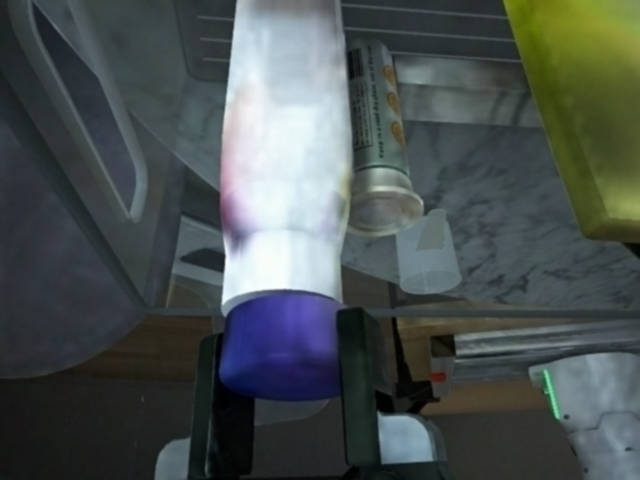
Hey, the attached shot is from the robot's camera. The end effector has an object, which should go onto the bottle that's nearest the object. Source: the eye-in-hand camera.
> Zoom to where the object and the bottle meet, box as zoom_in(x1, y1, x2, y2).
zoom_in(160, 170, 430, 440)
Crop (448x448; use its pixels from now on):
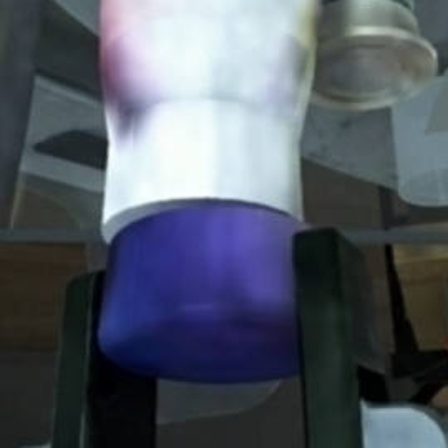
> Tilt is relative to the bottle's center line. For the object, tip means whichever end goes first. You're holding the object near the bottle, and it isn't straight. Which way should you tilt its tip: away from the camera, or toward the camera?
toward
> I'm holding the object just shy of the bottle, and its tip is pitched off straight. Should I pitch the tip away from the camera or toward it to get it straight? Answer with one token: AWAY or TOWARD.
TOWARD
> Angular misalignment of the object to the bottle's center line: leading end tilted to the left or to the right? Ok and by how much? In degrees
right, 2.0°
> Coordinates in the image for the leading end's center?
[220, 253]
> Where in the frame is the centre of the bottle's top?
[203, 235]
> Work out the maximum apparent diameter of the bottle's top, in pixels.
202 px
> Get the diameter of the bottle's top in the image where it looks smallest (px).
68 px
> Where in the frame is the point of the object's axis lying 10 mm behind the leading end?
[218, 308]
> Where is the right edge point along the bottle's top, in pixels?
[303, 235]
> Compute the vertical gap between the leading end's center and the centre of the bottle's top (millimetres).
3.2 mm
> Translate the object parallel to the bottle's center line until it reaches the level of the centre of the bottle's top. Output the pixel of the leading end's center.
[220, 236]
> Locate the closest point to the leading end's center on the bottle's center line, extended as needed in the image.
[203, 252]
